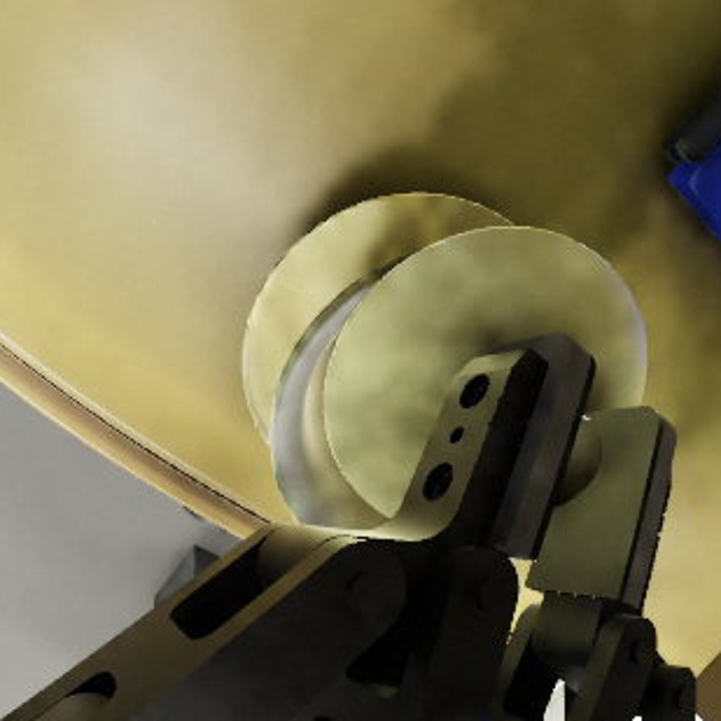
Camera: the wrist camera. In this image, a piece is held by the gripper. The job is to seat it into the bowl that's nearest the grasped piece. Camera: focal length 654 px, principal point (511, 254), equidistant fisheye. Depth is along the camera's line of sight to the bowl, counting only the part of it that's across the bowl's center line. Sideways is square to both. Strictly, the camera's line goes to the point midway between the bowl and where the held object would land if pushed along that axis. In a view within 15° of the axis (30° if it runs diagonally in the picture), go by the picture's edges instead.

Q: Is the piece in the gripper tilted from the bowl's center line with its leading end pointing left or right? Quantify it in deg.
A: 2 degrees right
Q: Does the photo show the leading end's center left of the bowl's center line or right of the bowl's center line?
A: Right
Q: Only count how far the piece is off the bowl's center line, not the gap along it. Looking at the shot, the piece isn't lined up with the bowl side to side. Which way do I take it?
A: Left
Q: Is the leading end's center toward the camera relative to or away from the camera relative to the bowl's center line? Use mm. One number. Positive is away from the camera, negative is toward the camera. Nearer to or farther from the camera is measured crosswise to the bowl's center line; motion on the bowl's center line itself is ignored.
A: -7
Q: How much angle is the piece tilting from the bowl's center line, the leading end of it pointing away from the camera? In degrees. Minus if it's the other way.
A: 0
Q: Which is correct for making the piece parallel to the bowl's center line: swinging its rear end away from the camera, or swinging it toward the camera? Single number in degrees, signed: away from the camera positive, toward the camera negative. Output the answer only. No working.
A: 0
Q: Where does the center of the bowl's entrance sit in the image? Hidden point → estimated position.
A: (464, 431)
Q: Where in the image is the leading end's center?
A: (496, 395)
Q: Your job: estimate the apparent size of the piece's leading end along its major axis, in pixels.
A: 339
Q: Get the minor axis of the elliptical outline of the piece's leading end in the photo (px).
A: 285
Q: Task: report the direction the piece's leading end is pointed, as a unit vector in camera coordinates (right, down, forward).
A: [-0.36, -0.25, 0.90]
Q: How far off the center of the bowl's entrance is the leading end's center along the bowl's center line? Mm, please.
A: 7 mm
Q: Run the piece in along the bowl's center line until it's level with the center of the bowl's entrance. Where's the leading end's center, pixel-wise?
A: (485, 383)
